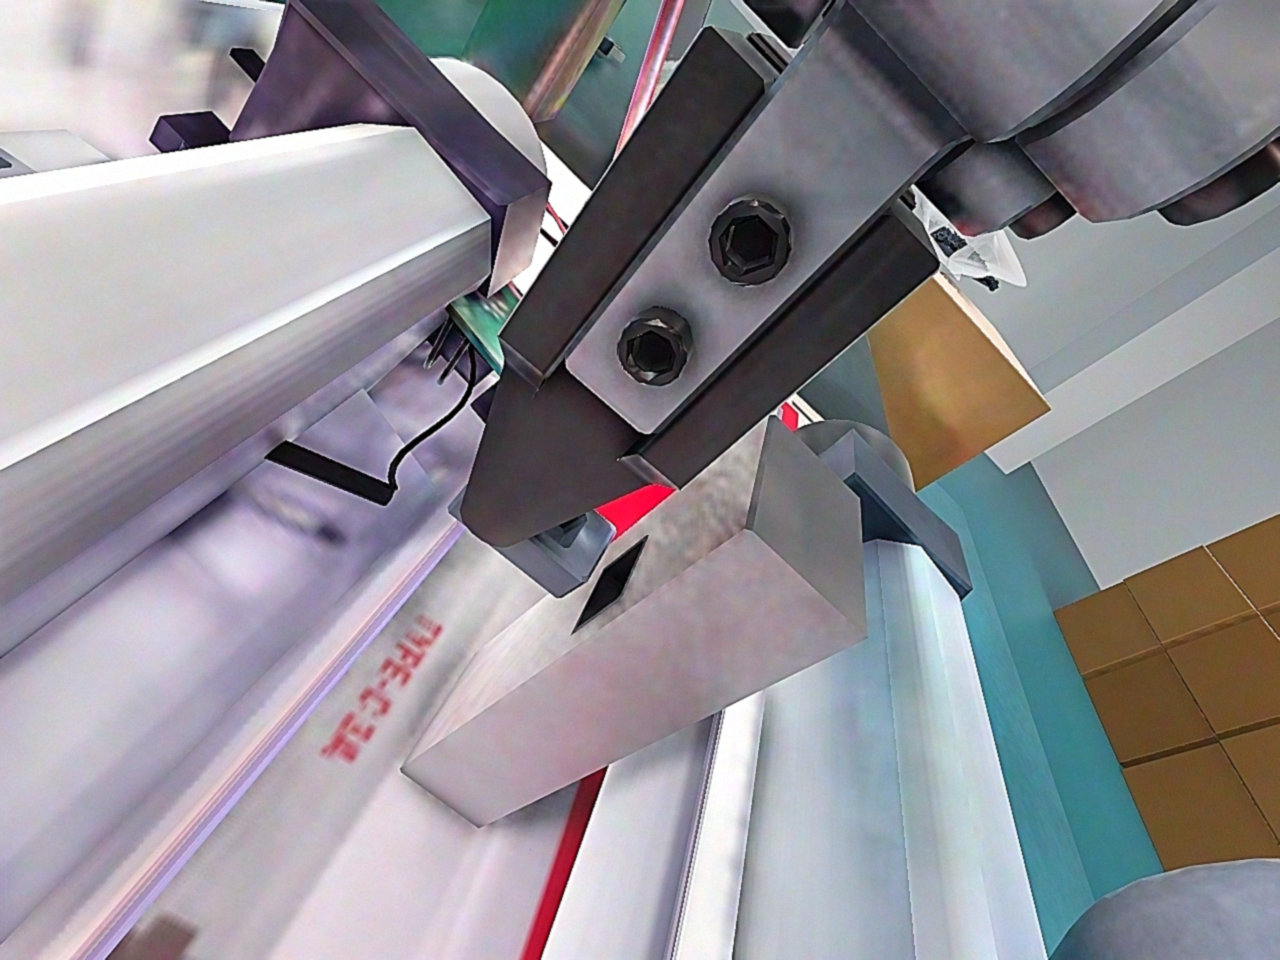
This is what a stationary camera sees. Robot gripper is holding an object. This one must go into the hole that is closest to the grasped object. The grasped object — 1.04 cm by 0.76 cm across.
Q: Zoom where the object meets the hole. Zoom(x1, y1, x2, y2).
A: zoom(510, 500, 700, 690)
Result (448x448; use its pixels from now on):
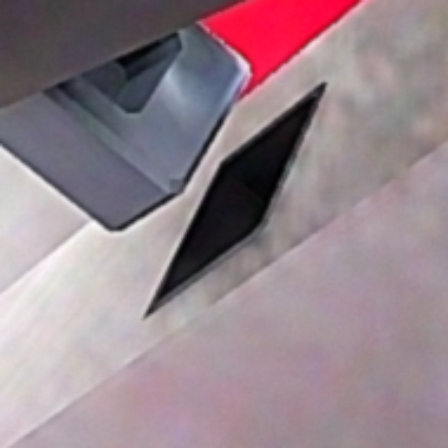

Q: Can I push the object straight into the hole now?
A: No. Turn the object 13.1° counterclockwise, as seen from its tail end. Then guide it straight in.

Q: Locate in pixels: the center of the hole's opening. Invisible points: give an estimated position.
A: [239, 194]

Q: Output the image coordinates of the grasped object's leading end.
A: [189, 151]

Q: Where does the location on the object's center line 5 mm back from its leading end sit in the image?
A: [123, 98]

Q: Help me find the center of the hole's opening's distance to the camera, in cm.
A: 8.7 cm

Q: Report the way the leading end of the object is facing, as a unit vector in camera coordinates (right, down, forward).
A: [0.74, 0.64, 0.19]

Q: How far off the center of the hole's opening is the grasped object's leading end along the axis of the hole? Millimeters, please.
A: 4 mm

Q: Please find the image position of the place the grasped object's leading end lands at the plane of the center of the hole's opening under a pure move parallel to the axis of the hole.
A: [238, 193]

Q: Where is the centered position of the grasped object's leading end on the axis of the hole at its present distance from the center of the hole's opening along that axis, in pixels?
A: [190, 152]
